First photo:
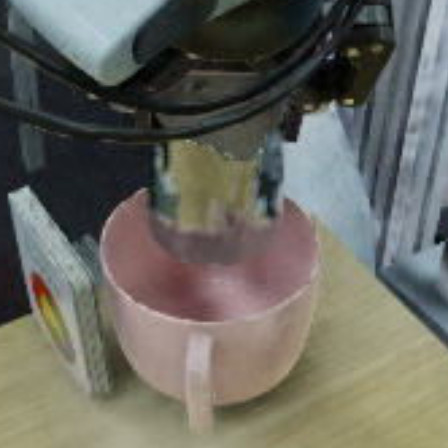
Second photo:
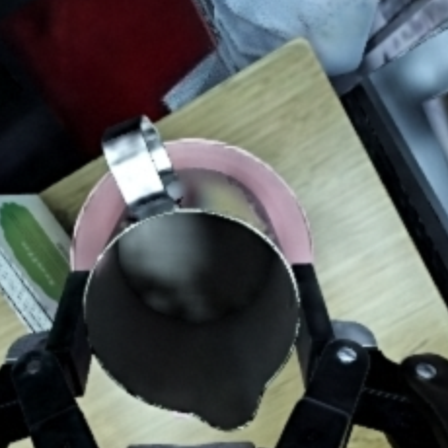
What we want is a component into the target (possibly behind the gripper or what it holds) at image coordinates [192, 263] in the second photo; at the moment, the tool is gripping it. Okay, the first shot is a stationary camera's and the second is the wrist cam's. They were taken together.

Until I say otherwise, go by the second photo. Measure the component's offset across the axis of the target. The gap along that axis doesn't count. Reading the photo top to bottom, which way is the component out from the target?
Toward the top

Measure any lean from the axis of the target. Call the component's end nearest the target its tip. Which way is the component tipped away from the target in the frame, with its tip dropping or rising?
rising

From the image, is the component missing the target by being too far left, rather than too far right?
No
